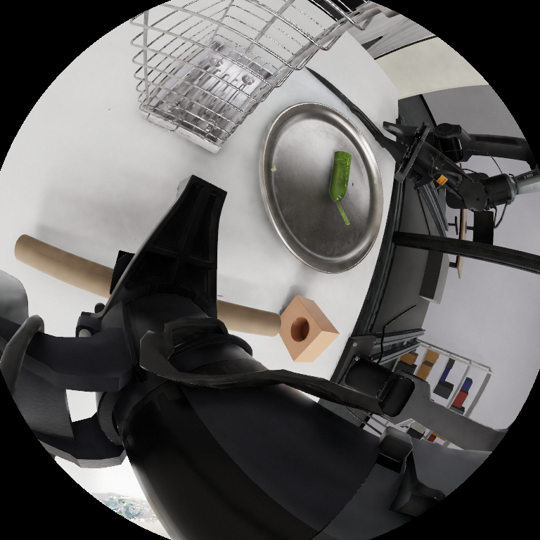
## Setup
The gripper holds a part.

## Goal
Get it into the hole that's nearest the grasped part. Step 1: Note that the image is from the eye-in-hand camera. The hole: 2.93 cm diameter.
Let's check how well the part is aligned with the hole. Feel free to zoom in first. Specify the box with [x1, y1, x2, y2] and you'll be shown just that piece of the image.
[180, 270, 330, 420]
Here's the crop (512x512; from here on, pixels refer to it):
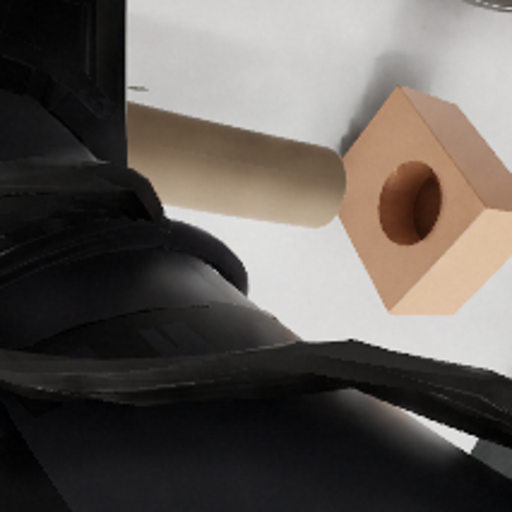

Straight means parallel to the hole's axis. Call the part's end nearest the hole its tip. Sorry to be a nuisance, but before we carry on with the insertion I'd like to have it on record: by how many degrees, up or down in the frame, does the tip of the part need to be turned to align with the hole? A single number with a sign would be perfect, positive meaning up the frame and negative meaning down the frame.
-2°

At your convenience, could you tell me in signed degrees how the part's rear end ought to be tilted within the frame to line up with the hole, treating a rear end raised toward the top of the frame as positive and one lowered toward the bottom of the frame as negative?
+2°

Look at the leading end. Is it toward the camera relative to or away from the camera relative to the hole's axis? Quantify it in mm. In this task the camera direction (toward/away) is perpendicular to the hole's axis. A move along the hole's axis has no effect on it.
away, 3 mm

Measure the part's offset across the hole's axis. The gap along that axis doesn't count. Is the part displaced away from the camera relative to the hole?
Yes

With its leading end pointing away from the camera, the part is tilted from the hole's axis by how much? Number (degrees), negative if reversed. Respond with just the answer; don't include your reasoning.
-5

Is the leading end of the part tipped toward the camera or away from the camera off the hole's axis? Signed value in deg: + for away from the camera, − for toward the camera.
-5

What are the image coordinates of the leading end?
(326, 188)

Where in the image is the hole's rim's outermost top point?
(417, 160)

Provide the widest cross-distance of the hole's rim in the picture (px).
87 px

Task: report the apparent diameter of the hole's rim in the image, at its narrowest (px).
62 px

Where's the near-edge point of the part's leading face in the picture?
(349, 193)

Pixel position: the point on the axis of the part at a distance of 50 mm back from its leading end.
(176, 160)

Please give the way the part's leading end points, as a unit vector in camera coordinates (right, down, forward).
[0.84, 0.28, 0.47]

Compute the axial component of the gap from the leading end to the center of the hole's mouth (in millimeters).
33 mm

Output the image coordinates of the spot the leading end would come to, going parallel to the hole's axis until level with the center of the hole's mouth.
(401, 203)

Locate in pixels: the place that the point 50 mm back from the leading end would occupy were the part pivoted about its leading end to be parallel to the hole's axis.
(183, 157)

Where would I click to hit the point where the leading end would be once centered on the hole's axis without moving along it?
(333, 188)
